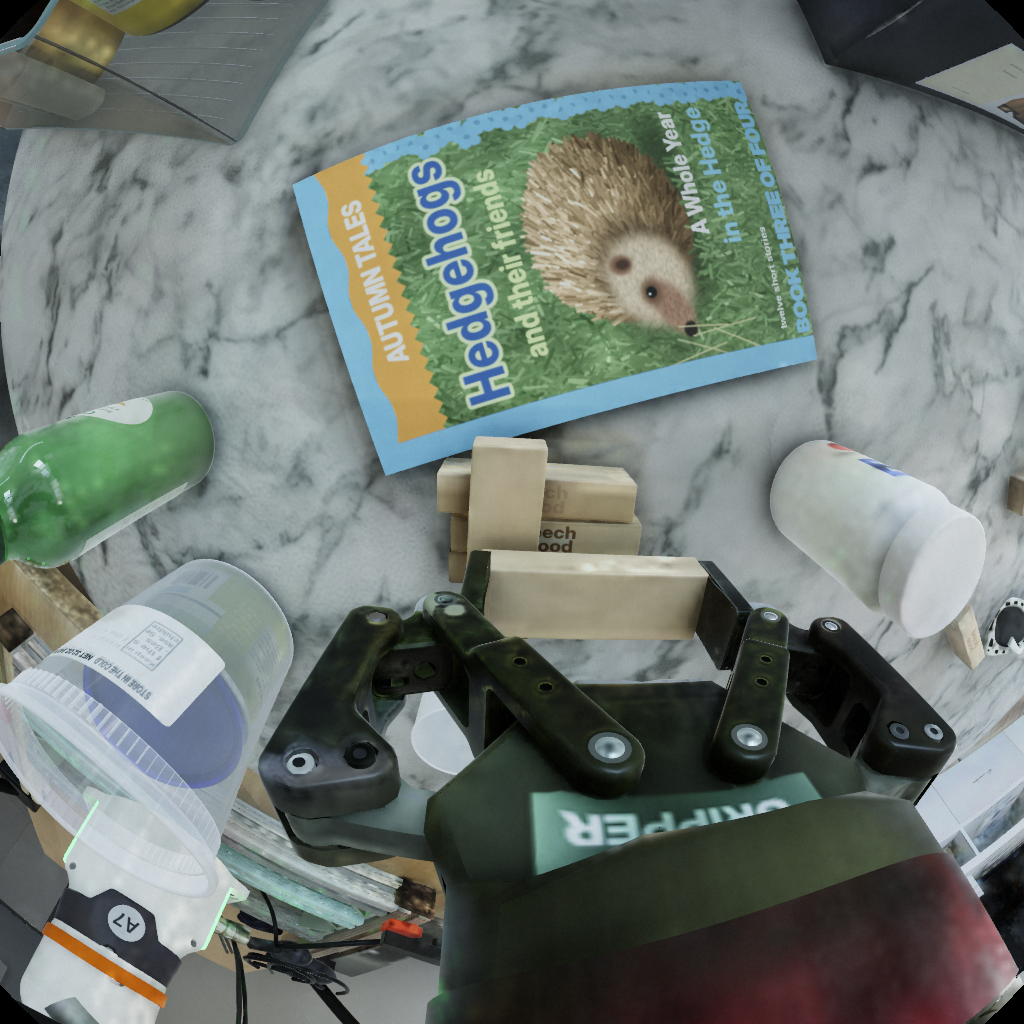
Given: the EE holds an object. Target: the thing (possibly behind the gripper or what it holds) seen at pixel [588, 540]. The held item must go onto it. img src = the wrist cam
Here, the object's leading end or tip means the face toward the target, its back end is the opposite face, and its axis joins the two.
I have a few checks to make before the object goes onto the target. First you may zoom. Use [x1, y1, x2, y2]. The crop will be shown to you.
[440, 420, 760, 740]
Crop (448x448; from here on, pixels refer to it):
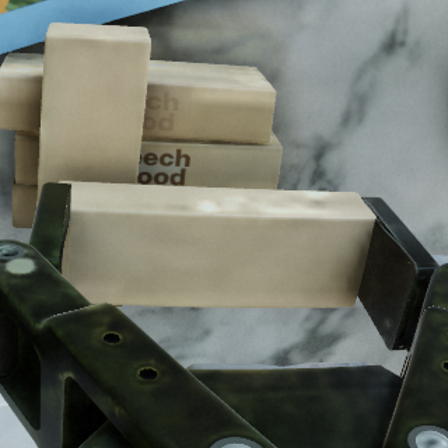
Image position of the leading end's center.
(207, 232)
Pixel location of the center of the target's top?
(208, 168)
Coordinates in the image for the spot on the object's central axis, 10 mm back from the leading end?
(213, 252)
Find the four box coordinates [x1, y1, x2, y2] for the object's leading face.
[55, 179, 357, 276]
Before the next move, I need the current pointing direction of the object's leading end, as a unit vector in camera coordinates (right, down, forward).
[0.01, -0.33, 0.94]
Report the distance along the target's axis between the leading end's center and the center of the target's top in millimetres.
23 mm
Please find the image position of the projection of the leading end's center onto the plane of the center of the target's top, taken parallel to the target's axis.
(195, 191)
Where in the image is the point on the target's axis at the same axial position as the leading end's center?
(222, 206)
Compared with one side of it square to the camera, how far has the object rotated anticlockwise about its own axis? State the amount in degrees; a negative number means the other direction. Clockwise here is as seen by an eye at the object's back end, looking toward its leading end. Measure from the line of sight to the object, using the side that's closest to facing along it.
-21
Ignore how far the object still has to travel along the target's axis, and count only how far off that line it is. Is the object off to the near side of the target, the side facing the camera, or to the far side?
far
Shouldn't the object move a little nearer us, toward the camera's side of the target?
Yes
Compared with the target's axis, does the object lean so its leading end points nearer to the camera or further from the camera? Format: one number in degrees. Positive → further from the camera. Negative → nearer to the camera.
1
